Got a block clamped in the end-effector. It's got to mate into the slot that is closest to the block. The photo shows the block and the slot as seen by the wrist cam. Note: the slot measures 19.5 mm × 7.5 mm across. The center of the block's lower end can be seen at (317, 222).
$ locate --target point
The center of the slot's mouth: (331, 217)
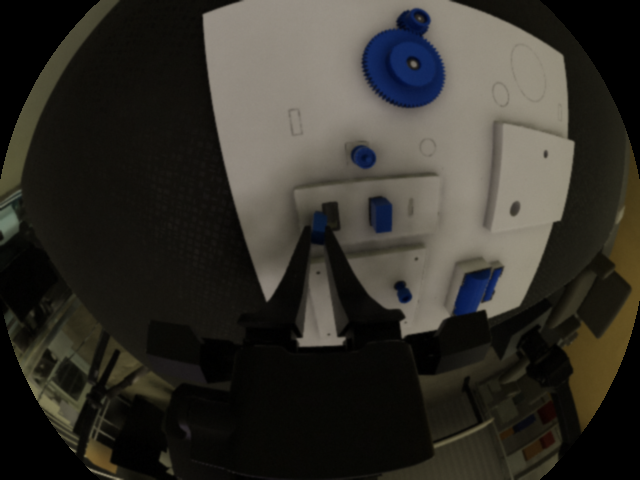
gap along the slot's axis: 1.6 mm
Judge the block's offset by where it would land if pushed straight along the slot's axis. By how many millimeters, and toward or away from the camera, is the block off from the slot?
2.4 mm away from the camera.
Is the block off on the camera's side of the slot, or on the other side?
the other side
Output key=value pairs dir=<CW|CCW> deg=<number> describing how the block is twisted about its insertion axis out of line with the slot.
dir=CW deg=19
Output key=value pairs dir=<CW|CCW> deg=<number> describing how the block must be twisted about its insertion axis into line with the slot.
dir=CCW deg=19
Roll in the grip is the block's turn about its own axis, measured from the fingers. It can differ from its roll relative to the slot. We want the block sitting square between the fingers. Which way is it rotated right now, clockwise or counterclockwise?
Right now it's rotated clockwise, by 12°.
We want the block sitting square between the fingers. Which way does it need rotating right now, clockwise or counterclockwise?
It needs rotating counterclockwise, by 12°.
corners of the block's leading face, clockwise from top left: (315, 210), (323, 212), (318, 234), (310, 232)
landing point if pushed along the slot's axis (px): (317, 221)
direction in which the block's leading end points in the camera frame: [-0.04, -0.46, 0.89]
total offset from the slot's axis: 11.4 mm
